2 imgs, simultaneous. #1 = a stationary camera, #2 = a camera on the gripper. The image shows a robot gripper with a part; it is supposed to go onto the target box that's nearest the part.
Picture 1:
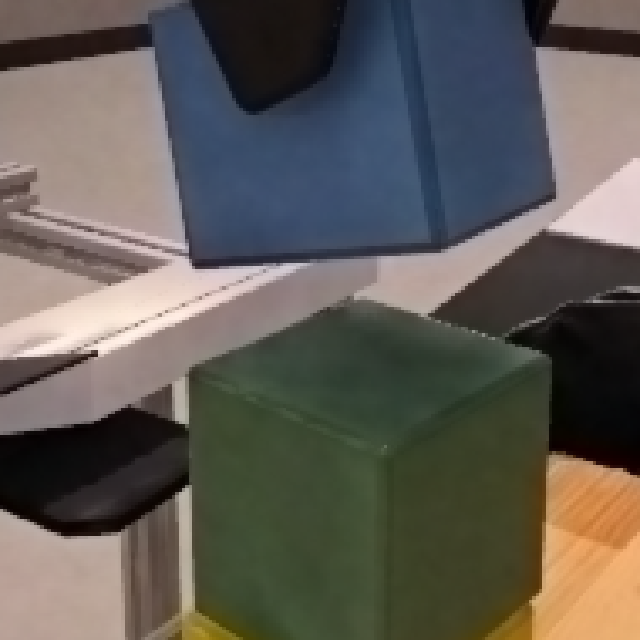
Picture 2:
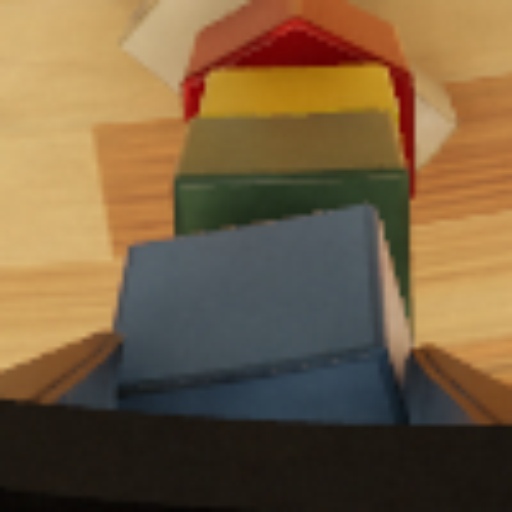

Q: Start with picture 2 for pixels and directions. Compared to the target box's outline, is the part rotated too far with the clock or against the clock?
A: against

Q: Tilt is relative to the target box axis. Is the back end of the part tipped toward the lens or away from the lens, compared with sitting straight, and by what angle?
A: Away from the lens, 14°

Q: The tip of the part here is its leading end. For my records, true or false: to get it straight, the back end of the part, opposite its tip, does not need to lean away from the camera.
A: True

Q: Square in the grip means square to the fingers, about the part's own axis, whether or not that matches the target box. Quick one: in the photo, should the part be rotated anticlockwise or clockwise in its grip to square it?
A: It should be rotated clockwise in its grip.

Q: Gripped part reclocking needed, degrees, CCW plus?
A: -16°

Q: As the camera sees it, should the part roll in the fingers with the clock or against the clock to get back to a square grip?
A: with the clock

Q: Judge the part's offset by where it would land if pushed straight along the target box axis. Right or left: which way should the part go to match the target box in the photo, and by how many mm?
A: Right, 1.6 mm

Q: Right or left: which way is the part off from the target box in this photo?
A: It's off to the left.
